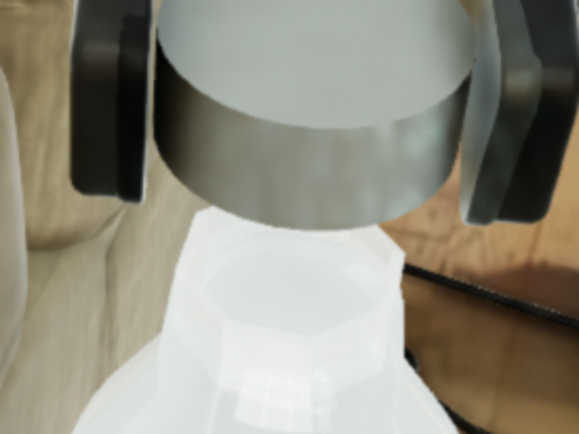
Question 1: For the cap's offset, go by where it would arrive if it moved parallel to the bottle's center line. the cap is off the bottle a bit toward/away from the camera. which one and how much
toward, 3 mm
